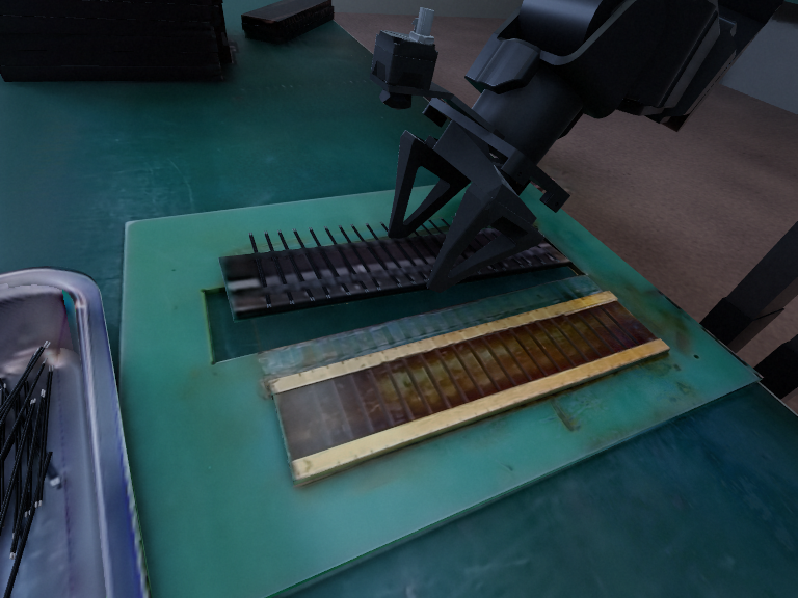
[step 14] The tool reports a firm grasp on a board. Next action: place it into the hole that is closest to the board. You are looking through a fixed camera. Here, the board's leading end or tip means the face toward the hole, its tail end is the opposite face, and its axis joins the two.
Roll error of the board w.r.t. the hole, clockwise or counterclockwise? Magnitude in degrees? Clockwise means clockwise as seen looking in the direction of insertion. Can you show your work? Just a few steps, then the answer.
Across its leading end, its midline runs from [225, 289] to [546, 245]
Matched to the hole, that would run from [224, 285] to [549, 248]
So it's rolled about 2° counterclockwise
So: Counterclockwise, 2°

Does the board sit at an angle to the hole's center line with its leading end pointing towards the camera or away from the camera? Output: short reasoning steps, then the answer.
Leading end at [415, 263]
10 mm back along its center line: [418, 252]
If it were straight, that would be at [417, 253]
The difference has a component of 1.0 px away from the camera
At about 0.83 px/mm, that's 1.0 / 0.83 = 1.2 mm
Its tail end leans asin(1.2 / 10) = 7° that way, so its leading end points towards the camera
So: Towards

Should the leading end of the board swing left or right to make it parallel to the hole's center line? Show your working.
Leading end at [415, 263]
10 mm back along its center line: [418, 252]
If it were straight, that would be at [417, 253]
The difference has a component of 0.5 px right
At about 1.35 px/mm, that's 0.5 / 1.35 = 0.4 mm
Its tail end leans asin(0.4 / 10) = 2° that way, so its leading end points left
So: Right
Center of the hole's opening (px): [411, 281]
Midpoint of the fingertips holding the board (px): [411, 262]
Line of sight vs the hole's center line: 48°
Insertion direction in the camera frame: [-0.11, 0.71, 0.70]
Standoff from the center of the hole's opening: 18.7 mm
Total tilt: 7°
